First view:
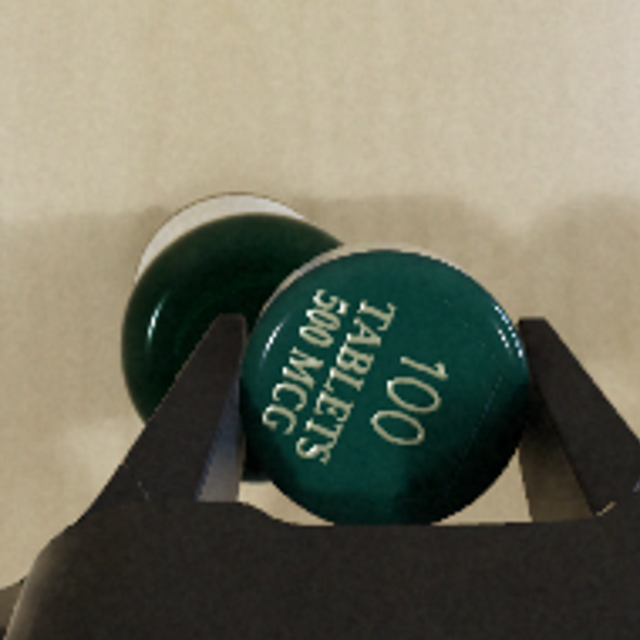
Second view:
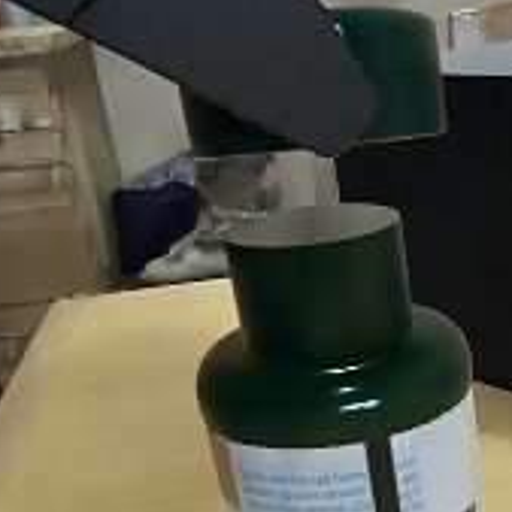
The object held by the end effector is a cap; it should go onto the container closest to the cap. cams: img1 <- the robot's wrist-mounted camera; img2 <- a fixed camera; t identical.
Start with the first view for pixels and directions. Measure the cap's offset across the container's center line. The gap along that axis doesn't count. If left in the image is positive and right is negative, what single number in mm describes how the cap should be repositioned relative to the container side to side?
+15 mm
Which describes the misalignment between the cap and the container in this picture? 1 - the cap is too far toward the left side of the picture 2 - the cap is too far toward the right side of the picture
2
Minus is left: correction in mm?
-15 mm
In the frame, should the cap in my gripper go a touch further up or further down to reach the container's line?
down
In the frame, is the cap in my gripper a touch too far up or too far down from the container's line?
up
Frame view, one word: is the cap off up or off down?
up
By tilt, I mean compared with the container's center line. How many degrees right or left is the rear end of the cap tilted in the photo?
8° left.
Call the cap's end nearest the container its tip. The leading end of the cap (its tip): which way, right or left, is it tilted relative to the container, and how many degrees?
Right, 8°
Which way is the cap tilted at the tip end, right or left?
Right
